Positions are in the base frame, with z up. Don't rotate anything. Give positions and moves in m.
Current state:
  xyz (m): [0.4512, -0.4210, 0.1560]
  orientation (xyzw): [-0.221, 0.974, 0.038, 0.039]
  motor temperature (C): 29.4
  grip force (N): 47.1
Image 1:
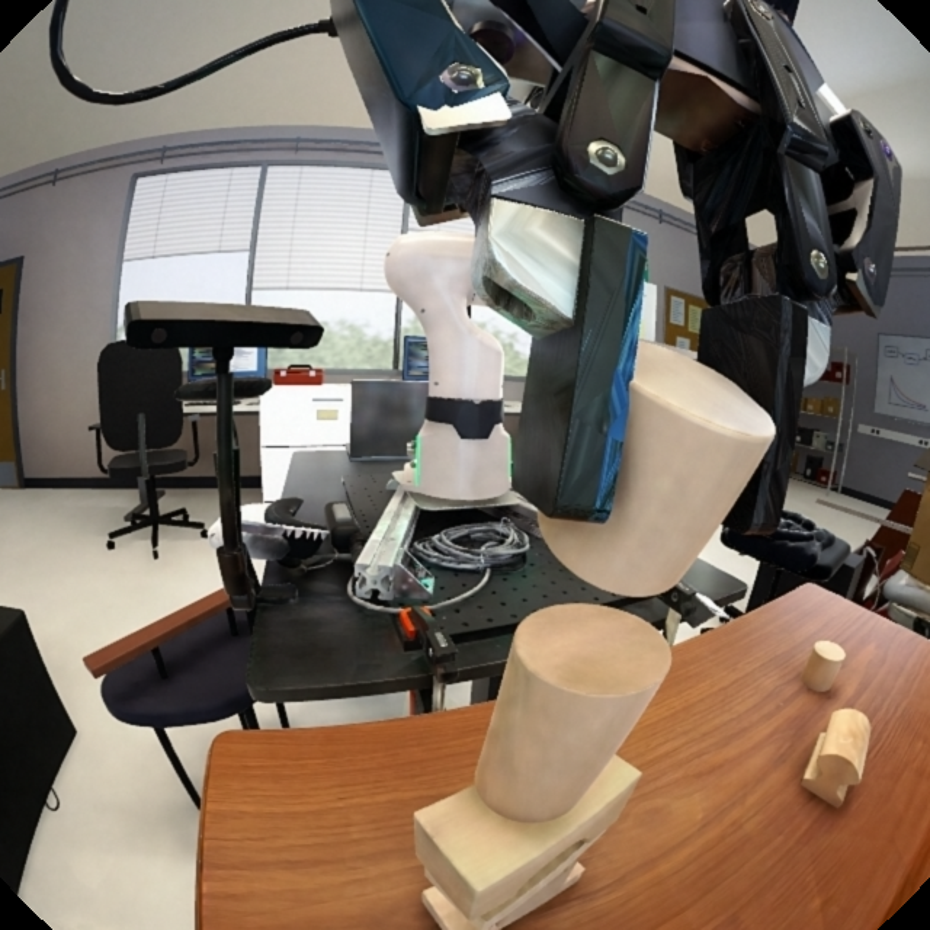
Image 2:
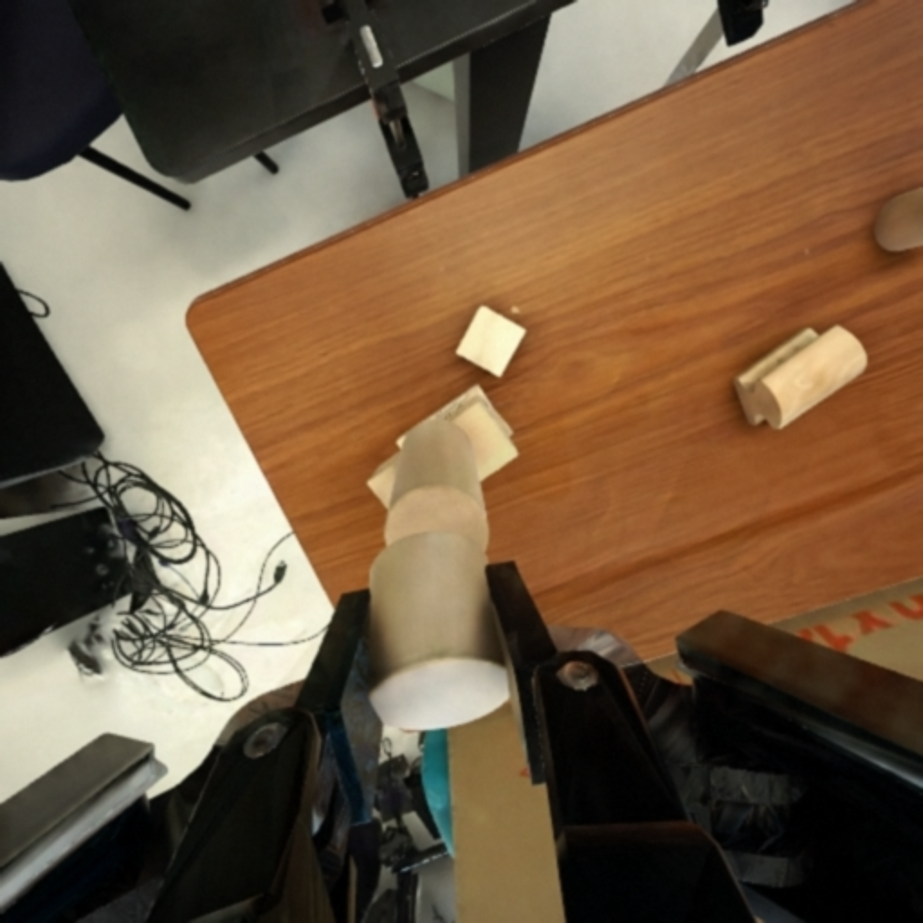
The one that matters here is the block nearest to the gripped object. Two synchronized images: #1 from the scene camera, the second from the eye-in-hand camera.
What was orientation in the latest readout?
[-0.221, 0.974, 0.038, 0.039]
